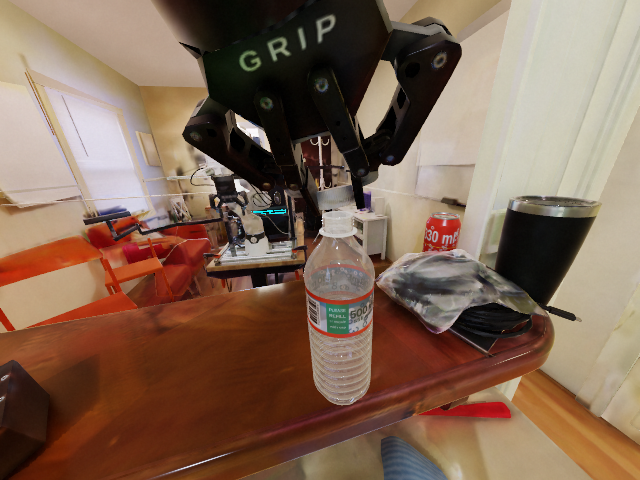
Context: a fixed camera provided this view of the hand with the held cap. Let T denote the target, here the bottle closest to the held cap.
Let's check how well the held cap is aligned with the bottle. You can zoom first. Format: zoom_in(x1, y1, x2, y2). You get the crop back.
zoom_in(280, 160, 380, 260)
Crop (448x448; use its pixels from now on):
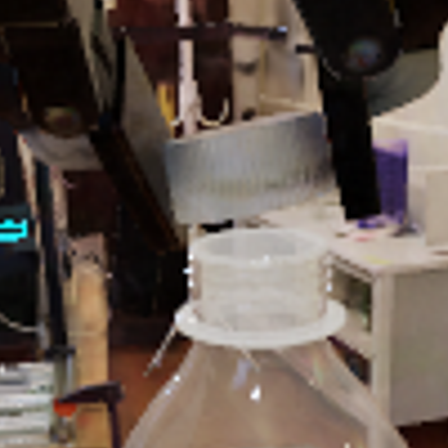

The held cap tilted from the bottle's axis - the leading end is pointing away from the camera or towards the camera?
towards

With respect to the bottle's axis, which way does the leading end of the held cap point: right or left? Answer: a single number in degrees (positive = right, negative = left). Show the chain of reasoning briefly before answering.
Leading end at (255, 204)
10 mm back along its center line: (244, 150)
If it were straight, that would be at (254, 150)
The difference has a component of 9.5 px left
At about 5.46 px/mm, that's 9.5 / 5.46 = 1.7 mm
Its tail end leans asin(1.7 / 10) = 10° that way, so its leading end points right
Final answer: +10

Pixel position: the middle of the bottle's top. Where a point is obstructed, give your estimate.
(258, 242)

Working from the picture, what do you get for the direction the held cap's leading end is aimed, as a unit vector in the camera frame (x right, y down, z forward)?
[0.22, 0.94, 0.28]

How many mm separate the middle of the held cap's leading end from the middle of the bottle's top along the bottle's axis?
6.0 mm

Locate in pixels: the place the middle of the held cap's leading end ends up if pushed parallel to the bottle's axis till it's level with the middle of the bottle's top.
(256, 235)
